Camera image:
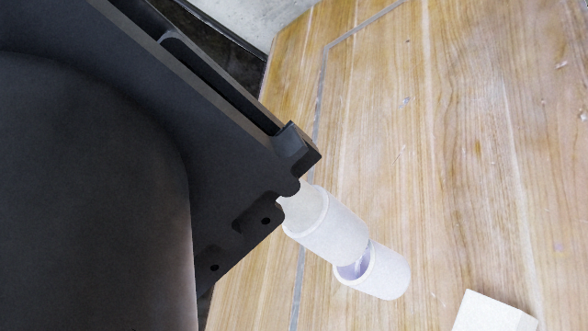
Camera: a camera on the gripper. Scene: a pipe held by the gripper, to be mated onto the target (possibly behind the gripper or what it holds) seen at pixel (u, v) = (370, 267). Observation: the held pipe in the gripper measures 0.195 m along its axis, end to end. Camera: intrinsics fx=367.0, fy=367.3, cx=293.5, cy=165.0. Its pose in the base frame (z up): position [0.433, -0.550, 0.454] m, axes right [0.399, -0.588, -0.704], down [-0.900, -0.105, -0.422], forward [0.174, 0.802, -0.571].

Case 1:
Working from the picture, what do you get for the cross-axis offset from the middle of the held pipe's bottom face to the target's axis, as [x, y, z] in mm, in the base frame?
[-8.5, -1.4, 0.0]
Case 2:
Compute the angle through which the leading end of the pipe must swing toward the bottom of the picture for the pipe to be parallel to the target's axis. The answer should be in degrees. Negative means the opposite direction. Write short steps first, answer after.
Leading end at [346, 241]
50 mm back along its center line: [296, 204]
If it were straight, that would be at [290, 213]
The difference has a component of 10.7 px toward the top of the picture
At about 1.81 px/mm, that's 10.7 / 1.81 = 5.9 mm
Its tail end leans asin(5.9 / 50) = 7° that way, so its leading end points toward the bottom of the picture
=> -7
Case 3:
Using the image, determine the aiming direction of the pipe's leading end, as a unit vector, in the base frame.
[-0.12, 0.03, -0.99]
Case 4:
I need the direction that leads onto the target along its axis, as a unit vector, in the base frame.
[0.00, 0.00, -1.00]
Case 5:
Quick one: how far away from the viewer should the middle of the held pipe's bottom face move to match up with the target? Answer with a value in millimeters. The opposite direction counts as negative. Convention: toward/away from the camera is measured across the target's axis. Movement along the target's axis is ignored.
-1.7
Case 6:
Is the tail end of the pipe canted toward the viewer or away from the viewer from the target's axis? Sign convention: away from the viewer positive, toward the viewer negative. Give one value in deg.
-1
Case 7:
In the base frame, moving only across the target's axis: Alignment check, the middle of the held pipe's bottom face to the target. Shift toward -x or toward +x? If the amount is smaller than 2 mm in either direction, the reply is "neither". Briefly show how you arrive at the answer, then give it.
Move toward the bottom of the picture ≈ 8.4 mm, along [-1.00, 0.04, 0.00]
Move away from the viewer ≈ -1.7 mm, along [0.04, 1.00, 0.00]
x: 8.4 × -1.0 + -1.7 × 0.04 = -8.5 mm
=> -x
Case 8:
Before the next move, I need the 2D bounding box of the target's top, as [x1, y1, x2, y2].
[354, 247, 388, 287]
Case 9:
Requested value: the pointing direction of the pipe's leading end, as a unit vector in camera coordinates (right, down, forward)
[0.64, 0.52, 0.57]
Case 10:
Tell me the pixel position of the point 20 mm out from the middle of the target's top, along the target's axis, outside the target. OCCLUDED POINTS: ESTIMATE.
[352, 258]
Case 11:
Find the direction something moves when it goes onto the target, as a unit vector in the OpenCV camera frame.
[0.70, 0.42, 0.57]
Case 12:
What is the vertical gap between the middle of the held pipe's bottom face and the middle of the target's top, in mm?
29.9
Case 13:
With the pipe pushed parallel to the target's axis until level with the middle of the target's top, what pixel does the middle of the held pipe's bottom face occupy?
[373, 254]
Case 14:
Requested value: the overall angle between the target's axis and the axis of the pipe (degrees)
7
